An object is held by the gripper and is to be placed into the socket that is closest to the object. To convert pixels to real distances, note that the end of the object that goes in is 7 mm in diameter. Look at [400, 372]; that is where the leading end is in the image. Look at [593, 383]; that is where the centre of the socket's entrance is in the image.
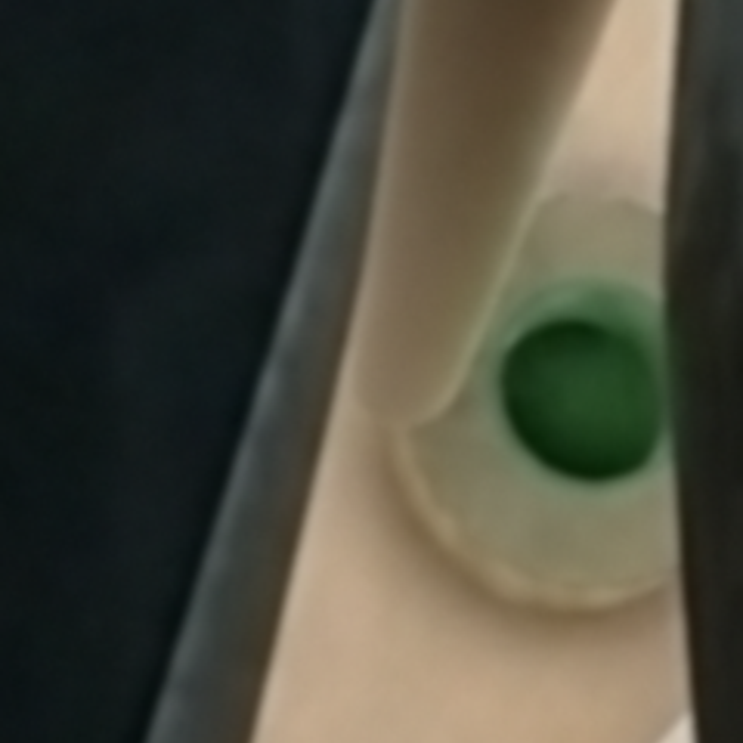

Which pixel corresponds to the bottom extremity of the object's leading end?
[399, 431]
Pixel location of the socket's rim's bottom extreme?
[594, 482]
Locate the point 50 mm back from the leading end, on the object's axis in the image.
[474, 108]
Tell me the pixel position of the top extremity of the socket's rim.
[592, 287]
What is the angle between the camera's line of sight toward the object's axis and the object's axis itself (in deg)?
12.2°
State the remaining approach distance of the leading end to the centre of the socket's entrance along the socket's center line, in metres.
Can't tell exactly from nearly end-on: probably 0.0030 to 0.0210 m. A side view would help.
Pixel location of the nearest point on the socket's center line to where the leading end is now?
[634, 328]
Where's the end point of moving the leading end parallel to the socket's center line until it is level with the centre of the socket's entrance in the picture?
[381, 423]
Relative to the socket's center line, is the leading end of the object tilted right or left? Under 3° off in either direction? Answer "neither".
neither
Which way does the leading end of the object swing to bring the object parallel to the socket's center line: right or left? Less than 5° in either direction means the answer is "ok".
ok
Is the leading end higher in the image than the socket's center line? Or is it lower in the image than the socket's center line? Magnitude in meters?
Lower, 0.0028 m
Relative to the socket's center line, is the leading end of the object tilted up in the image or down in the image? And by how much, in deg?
Down, 1.7°
